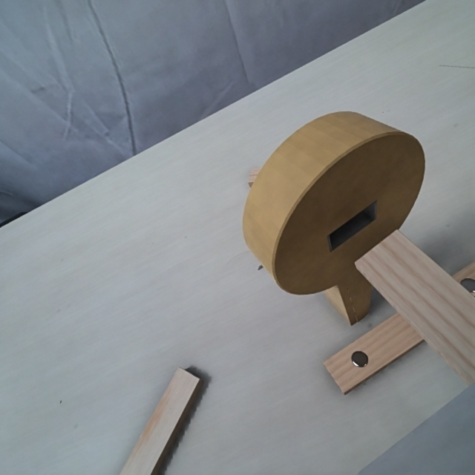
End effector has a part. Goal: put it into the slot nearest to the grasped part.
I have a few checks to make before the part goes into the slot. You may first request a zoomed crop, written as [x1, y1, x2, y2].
[265, 160, 475, 370]
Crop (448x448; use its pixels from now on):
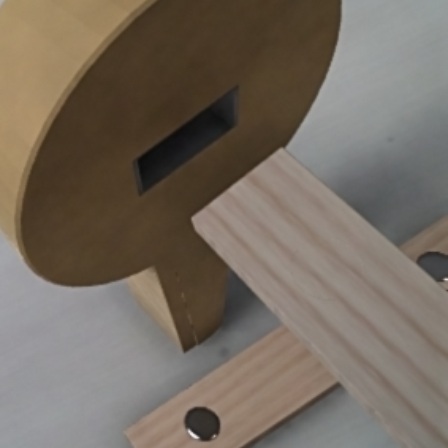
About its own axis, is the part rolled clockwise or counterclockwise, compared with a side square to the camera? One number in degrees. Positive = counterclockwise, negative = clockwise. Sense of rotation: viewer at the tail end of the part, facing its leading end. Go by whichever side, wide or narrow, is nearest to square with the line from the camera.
-11
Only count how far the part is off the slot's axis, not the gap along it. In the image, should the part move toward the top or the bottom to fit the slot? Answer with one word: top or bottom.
top
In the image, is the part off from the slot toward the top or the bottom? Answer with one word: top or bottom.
bottom
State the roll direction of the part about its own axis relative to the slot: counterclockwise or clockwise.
Counterclockwise
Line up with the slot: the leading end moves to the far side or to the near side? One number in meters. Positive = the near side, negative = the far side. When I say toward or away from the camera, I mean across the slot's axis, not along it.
0.0018
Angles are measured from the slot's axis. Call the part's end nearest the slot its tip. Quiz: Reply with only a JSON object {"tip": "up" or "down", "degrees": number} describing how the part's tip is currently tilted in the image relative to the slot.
{"tip": "up", "degrees": 6}
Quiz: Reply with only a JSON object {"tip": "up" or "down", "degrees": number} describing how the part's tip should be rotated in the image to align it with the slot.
{"tip": "down", "degrees": 6}
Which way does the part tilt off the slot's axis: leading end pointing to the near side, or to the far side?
Near side
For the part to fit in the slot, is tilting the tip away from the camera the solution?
Yes
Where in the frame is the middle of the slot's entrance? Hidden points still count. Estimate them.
(187, 142)
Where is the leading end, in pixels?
(236, 189)
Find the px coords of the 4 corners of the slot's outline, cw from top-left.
(137, 159), (233, 89), (233, 126), (143, 192)
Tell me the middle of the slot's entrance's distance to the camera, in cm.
11.6 cm
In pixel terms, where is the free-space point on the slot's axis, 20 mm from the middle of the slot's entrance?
(285, 217)
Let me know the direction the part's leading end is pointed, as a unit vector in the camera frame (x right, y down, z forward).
[-0.49, -0.69, 0.53]
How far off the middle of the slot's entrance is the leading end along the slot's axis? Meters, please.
0.0109 m
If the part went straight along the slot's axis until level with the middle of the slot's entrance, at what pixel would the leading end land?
(186, 150)
